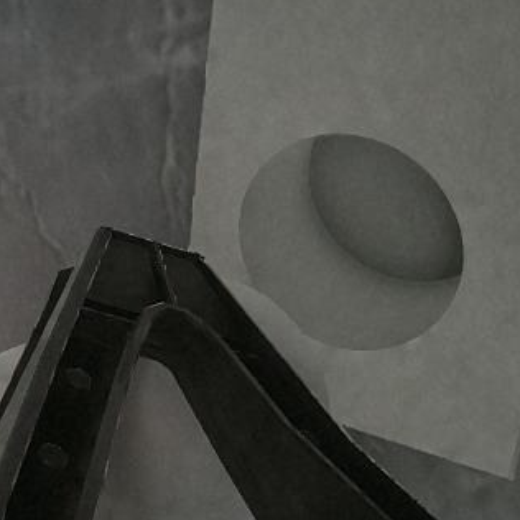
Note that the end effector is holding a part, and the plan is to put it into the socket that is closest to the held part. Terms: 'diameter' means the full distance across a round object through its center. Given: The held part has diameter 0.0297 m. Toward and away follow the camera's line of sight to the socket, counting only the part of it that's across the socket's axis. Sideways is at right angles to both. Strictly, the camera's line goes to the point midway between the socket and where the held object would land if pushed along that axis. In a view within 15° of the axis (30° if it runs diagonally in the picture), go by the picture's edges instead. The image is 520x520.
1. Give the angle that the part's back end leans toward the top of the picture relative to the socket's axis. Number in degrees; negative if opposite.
12

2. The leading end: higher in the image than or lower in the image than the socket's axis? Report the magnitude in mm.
lower, 3.0 mm

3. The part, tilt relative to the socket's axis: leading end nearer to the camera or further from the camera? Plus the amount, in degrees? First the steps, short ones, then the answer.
If it were straight, the part would be seen about 38° from end-on
It's seen about 40° from end-on
Its back end leans 40 - 38 = 2° further from the camera, so its leading end points nearer to the camera
So: nearer, 2°

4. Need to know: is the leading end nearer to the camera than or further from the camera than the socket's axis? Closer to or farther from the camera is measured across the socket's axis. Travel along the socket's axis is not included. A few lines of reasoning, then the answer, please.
Leading end at x=233, y=389, socket at x=346, y=245
Gap along the axis ≈ 35.7 mm
Pushed straight in, it lands at x=344, y=278
Its miss has a component of 25.4 px further from the camera
Scale that way ≈ 6.33 px/mm
Offset = 25.4 / 6.33 = 4.0 mm
So: further

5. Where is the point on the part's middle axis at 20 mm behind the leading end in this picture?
x=131, y=439

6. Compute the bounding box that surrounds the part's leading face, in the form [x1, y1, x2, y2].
[141, 277, 335, 498]

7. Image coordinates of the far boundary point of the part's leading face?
x=171, y=450

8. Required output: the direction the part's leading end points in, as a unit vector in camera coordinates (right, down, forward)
[0.73, -0.29, 0.62]
